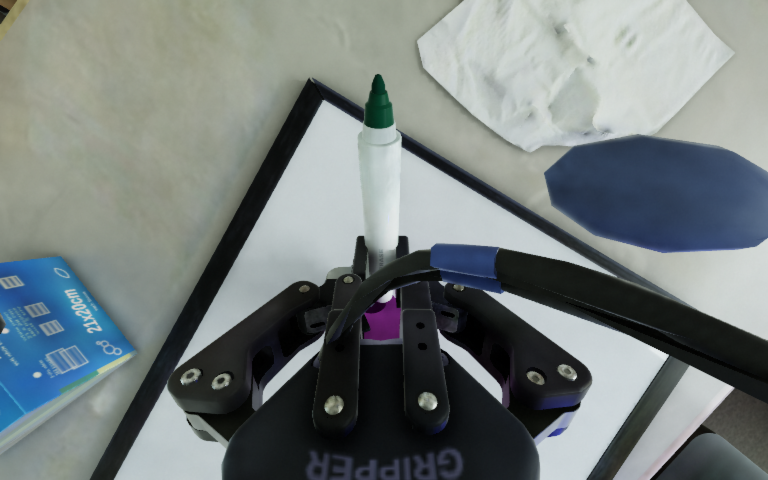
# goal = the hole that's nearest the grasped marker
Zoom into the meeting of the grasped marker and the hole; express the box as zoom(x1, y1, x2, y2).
zoom(300, 210, 450, 360)
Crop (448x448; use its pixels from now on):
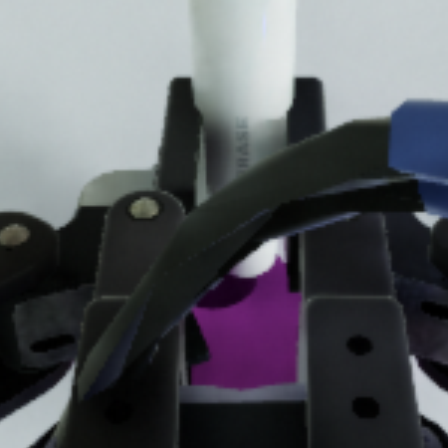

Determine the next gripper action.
Swing the grasped marker's rear end 16° further from the camera, pivoting on its leading end. Move the grasped marker 7.4 mm to the left and 4.1 mm nearer to the camera. Then guide it straight in.
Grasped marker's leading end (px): (246, 253)
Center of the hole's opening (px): (213, 278)
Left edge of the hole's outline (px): (169, 279)
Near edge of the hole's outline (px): (213, 309)
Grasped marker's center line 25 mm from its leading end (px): (245, 184)
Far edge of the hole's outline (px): (213, 249)
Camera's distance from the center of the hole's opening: 20.2 cm
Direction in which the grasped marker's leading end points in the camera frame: [0.01, 0.69, 0.72]
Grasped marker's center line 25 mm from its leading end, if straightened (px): (245, 160)
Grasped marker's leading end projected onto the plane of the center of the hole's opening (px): (246, 264)
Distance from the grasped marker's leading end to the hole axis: 8.5 mm
